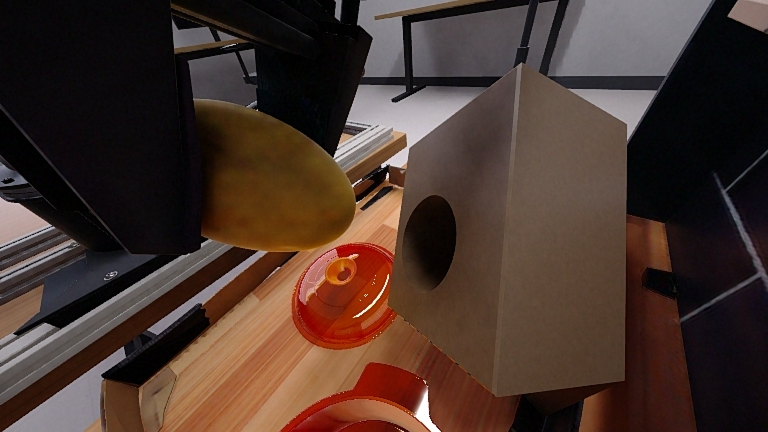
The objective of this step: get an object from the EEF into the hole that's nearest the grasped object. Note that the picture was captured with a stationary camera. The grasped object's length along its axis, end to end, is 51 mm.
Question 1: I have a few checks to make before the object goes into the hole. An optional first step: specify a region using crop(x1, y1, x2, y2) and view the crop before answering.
crop(180, 0, 590, 410)
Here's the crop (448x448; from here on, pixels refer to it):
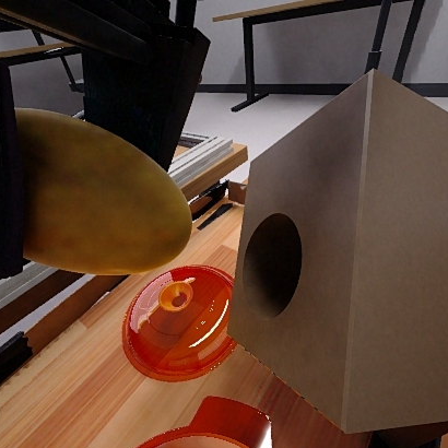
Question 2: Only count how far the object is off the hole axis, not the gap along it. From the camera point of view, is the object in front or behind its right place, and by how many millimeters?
In front, 3 mm
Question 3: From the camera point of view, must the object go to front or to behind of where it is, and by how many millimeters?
To behind, 3 mm
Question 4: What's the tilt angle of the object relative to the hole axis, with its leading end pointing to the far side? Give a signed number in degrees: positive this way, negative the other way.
5
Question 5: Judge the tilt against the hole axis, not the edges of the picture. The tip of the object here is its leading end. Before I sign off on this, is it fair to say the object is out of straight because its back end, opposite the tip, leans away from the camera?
No
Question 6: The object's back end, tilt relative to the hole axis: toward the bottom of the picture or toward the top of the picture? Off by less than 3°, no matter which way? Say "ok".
up
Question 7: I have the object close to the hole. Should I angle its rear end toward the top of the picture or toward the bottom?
Bottom
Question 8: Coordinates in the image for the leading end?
(187, 238)
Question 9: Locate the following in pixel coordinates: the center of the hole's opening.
(266, 263)
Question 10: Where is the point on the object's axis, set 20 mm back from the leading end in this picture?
(114, 211)
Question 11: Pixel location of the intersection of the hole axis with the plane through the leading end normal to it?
(183, 250)
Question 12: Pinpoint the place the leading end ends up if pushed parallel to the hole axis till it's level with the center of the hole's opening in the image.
(273, 254)
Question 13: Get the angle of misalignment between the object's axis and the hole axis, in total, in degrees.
11
